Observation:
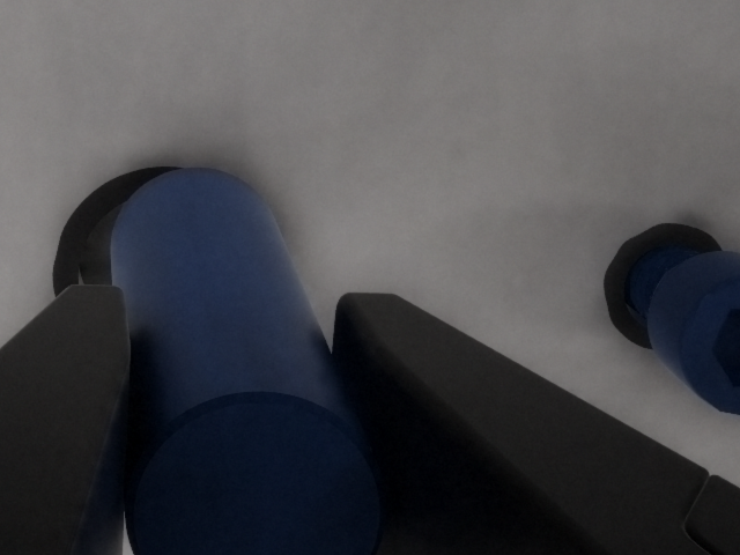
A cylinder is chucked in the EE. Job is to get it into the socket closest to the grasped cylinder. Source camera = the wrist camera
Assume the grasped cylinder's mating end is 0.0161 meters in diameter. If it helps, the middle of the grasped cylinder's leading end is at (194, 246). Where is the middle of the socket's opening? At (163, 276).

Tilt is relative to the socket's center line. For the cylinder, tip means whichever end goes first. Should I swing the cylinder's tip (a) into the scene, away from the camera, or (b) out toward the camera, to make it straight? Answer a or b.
a

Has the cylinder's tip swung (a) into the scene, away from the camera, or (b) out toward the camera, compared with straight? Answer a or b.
b

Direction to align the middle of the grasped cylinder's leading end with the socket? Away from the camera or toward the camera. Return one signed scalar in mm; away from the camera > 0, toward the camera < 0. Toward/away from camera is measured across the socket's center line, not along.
3.1

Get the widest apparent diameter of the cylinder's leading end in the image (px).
169 px

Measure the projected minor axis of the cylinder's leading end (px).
158 px

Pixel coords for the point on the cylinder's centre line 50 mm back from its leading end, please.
(262, 512)

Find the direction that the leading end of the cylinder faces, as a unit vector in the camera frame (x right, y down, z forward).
[0.01, -0.22, 0.98]

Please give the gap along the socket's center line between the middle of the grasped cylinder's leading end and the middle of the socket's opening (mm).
3.9 mm

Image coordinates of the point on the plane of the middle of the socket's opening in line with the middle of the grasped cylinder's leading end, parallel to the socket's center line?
(191, 236)

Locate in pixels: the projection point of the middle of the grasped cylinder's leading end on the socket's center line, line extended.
(165, 287)
